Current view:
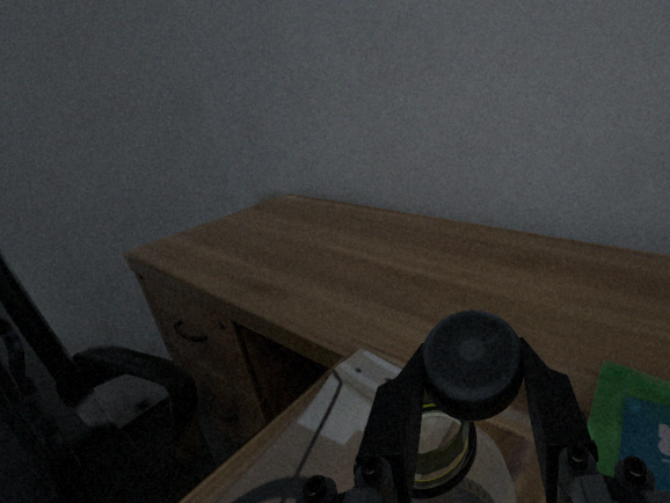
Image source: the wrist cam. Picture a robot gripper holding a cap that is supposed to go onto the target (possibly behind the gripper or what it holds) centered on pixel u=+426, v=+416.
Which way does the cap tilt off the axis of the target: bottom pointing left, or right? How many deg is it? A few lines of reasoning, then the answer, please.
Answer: Bottom at (473, 367)
10 mm back along its center line: (471, 354)
If it were straight, that would be at (471, 347)
The difference has a component of 0.5 px left
At about 2.53 px/mm, that's 0.5 / 2.53 = 0.2 mm
Its upper end leans asin(0.2 / 10) = 1° that way, so its bottom points right
=> 1° right
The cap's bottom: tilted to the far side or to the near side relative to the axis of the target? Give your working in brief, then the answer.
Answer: If it were straight, the cap would be seen about 46° from end-on
It's seen about 29° from end-on
Its upper end leans 46 - 29 = 17° to the near side, so its bottom points to the far side
=> far side
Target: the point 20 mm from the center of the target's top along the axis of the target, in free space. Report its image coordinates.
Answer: (420, 379)
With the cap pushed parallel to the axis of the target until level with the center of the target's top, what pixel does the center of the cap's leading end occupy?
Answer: (477, 410)
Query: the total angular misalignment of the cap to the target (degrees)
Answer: 17
